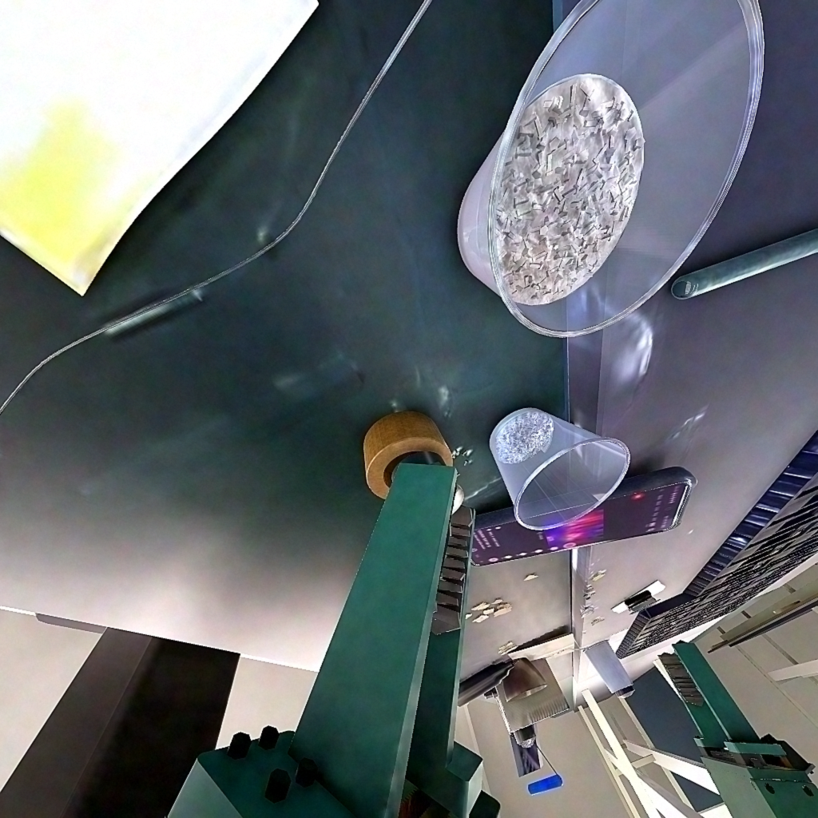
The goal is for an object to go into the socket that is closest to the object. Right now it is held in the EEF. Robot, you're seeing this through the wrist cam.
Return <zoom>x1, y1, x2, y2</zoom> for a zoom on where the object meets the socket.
<zoom>360, 400, 480, 520</zoom>
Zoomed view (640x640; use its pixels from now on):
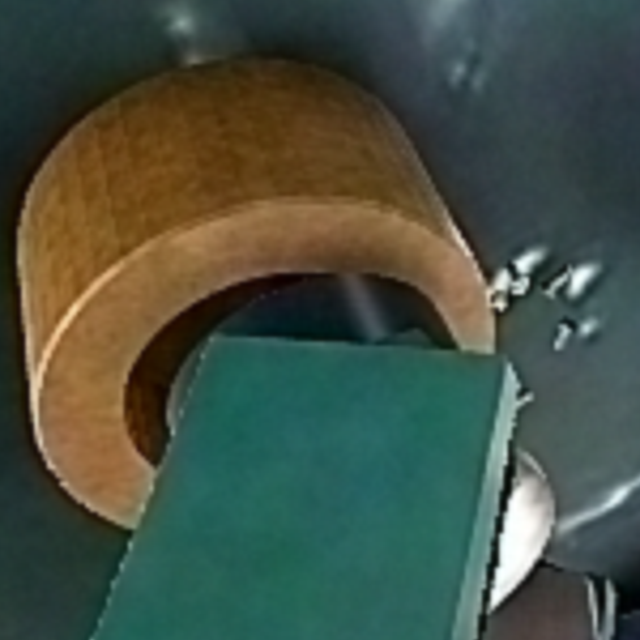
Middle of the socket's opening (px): [273, 387]
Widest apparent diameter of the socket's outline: 302 px
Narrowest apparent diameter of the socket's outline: 207 px
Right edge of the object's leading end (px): [441, 320]
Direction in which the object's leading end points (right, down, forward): [-0.29, -0.57, 0.77]
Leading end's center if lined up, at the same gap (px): [278, 404]
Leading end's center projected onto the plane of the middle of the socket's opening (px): [301, 356]
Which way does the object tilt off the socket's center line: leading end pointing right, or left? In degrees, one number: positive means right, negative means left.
-3
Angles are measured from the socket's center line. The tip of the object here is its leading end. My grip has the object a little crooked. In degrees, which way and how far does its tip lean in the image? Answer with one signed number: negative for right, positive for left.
3°
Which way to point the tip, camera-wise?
Away from the camera.
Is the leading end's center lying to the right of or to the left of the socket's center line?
Right
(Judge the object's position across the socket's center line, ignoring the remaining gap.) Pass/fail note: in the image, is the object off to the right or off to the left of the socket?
Off to the right
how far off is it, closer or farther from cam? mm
closer, 3 mm
